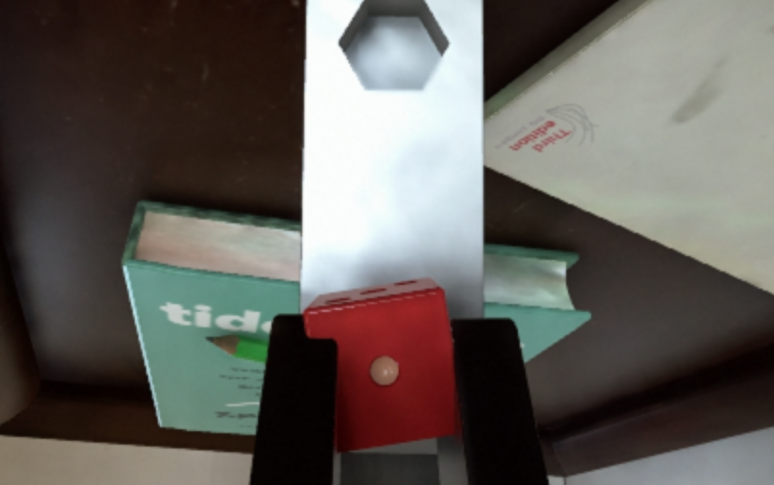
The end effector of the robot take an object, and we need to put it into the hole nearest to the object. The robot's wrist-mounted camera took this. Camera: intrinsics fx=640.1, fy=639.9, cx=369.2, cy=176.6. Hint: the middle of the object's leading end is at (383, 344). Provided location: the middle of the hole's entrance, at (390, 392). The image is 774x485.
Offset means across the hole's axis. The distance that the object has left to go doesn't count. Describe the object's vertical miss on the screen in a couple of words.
Too far up
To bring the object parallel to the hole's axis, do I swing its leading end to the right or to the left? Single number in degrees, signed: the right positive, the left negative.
0.0
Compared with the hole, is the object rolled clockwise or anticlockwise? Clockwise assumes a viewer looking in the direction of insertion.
anticlockwise
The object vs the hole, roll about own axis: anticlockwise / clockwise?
anticlockwise
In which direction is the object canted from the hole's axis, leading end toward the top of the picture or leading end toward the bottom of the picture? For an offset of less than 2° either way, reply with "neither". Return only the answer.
neither
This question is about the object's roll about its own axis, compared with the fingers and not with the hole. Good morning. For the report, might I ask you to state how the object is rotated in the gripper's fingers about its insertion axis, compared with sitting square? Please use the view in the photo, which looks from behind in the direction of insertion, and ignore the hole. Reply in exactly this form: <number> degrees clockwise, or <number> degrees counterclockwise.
9.4 degrees counterclockwise
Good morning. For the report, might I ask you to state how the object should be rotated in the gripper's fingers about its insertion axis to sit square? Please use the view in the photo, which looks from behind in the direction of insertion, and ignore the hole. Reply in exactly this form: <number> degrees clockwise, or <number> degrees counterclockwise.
9.4 degrees clockwise
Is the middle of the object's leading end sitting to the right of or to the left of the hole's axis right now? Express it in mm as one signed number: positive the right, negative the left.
-0.9
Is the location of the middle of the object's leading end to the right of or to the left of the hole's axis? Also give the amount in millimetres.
left, 0.9 mm
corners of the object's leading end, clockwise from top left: (315, 294), (432, 276), (452, 395), (334, 414)
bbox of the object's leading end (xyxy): [315, 276, 452, 414]
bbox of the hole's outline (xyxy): [330, 331, 449, 454]
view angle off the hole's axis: 13.7°
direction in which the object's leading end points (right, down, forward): [0.01, 0.08, 1.00]
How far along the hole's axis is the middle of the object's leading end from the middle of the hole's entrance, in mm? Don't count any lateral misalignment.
Unclear when looking along the axis: roughly 0 to 11 mm. A side view would help.
